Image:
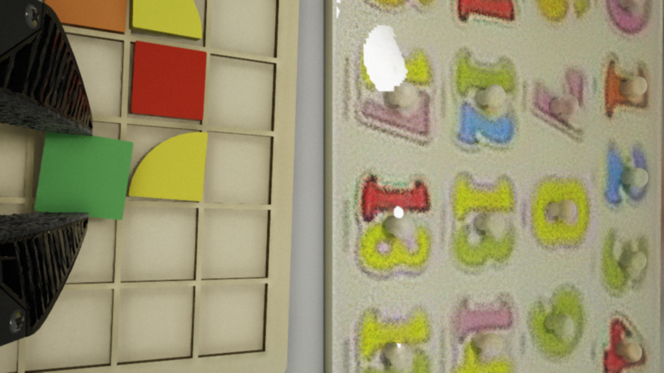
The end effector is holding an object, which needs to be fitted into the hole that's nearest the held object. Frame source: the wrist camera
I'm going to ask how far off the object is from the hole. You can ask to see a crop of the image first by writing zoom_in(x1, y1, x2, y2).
zoom_in(0, 60, 210, 270)
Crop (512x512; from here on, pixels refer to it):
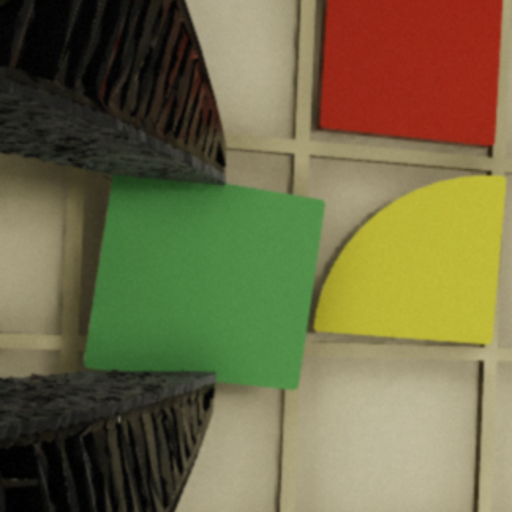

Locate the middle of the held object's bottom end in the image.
[205, 281]

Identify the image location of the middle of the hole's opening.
[189, 241]

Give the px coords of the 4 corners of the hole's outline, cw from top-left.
[85, 134], [296, 152], [287, 342], [76, 335]

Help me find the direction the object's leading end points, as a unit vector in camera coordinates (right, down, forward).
[-0.47, -0.01, 0.88]

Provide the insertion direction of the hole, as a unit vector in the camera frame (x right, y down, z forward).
[-0.46, -0.01, 0.89]

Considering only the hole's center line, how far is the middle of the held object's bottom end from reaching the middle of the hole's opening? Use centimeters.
Hard to tell when looking along the axis: about 0.60 to 2.90 cm. A look from the side would settle it.

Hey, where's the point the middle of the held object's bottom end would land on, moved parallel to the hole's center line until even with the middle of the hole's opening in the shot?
[197, 281]

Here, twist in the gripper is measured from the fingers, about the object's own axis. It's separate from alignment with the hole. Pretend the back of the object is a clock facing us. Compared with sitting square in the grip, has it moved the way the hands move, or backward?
It has moved the way the hands move, 5°.

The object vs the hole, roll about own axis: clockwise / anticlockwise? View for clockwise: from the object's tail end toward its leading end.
Clockwise

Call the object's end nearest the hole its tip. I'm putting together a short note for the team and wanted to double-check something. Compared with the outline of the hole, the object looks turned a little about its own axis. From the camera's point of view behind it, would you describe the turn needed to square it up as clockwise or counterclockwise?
Counterclockwise

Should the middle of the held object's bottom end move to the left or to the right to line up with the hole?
Left

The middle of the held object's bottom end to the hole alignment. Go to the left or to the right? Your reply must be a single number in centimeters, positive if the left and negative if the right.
0.10

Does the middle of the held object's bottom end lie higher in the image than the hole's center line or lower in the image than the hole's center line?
Lower

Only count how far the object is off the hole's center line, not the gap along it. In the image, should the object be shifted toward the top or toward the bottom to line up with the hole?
Toward the top
